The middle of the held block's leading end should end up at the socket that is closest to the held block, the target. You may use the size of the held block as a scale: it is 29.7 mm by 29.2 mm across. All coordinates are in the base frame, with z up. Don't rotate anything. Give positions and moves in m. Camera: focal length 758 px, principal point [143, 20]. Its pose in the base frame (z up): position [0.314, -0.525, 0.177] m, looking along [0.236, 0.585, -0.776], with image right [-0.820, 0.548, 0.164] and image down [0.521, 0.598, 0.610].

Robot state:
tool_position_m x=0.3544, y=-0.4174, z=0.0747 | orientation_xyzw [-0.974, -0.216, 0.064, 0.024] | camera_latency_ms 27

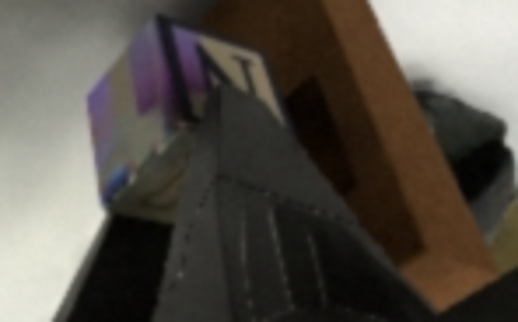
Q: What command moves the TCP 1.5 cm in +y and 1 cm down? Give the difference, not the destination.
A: x=0.0000, y=0.0150, z=-0.0100
